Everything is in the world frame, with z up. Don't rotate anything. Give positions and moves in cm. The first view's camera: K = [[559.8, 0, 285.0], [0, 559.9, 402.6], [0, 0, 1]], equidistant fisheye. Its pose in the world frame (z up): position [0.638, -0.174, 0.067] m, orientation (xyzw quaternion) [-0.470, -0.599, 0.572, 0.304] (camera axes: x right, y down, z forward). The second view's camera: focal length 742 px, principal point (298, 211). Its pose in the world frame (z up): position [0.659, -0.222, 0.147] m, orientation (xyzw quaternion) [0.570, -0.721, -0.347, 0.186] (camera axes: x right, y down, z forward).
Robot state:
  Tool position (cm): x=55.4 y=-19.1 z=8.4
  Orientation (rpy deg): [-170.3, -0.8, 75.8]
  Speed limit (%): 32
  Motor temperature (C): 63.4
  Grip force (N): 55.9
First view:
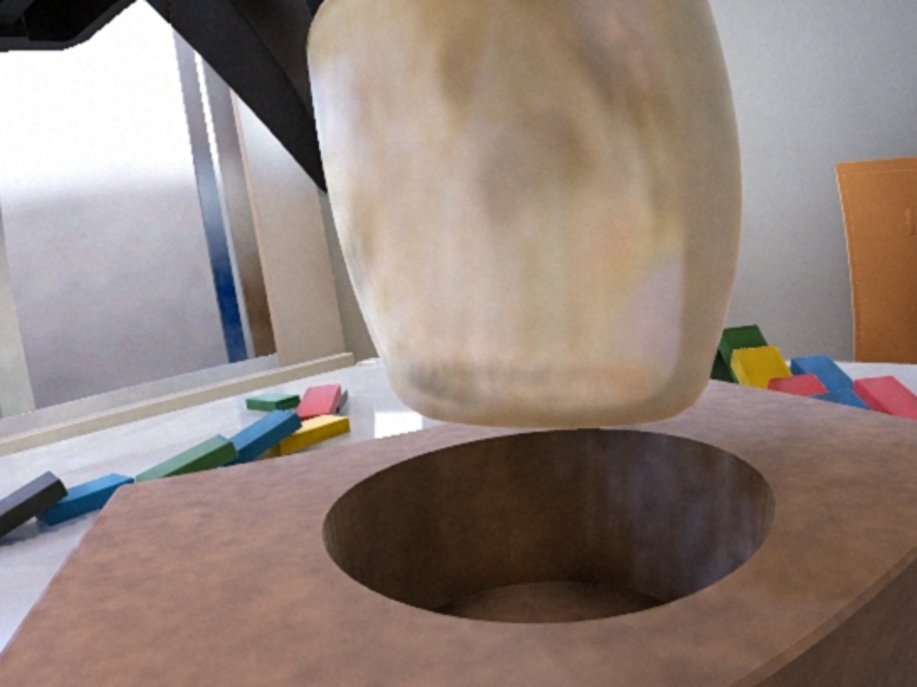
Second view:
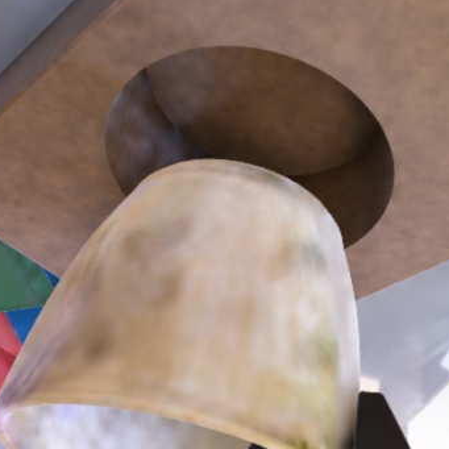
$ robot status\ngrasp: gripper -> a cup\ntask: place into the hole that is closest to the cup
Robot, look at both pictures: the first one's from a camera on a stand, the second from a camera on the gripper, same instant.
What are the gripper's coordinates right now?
x=55.4 y=-19.1 z=8.4
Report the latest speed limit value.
32%
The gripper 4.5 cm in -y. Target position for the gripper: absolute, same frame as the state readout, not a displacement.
x=55.4 y=-23.6 z=8.4
